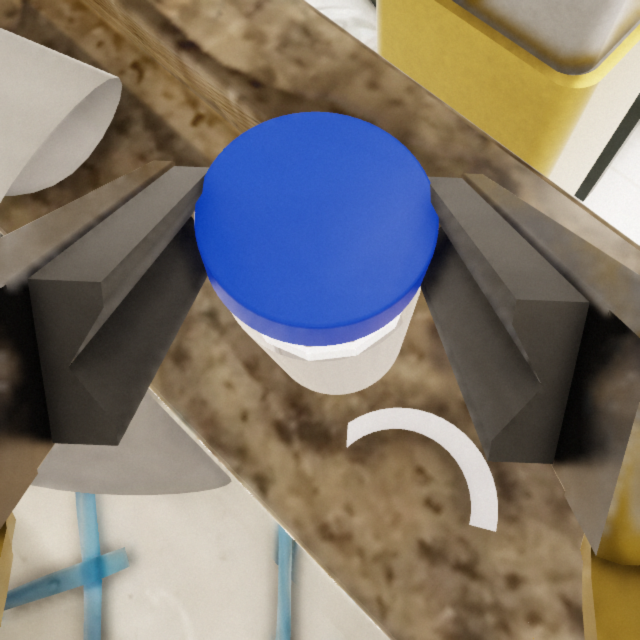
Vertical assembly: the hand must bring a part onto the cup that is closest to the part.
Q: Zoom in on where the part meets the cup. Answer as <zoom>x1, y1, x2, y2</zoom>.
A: <zoom>140, 90, 460, 410</zoom>
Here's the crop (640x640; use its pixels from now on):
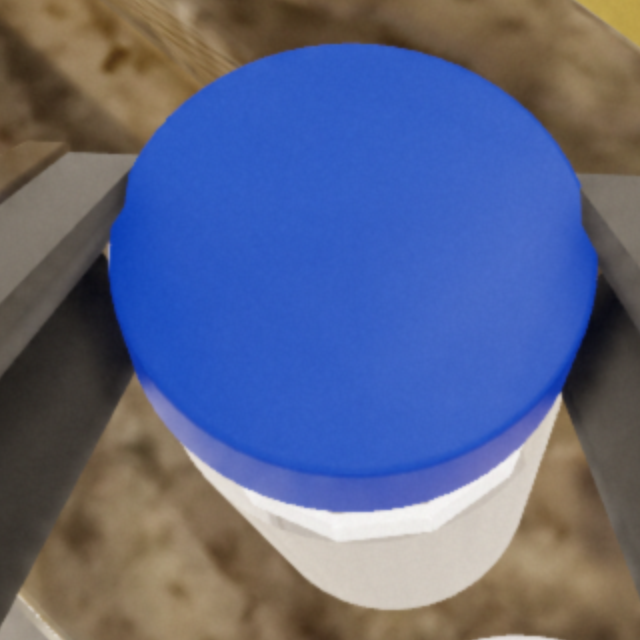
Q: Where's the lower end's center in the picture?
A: (352, 294)
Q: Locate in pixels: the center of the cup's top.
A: (363, 348)
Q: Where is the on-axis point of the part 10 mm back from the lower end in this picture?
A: (353, 245)
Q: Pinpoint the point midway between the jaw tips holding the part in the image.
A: (352, 258)
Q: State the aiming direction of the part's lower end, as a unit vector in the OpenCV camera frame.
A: [-0.02, 0.34, 0.94]
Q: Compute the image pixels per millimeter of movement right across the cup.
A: 9.3
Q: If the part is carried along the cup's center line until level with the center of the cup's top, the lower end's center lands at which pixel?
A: (361, 333)
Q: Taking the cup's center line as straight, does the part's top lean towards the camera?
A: no
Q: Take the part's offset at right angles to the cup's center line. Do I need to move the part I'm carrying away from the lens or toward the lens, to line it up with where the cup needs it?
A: I need to move it toward the lens.
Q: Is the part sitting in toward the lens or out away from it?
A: out
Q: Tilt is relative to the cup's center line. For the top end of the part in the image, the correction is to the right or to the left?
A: left
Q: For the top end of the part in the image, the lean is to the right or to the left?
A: right
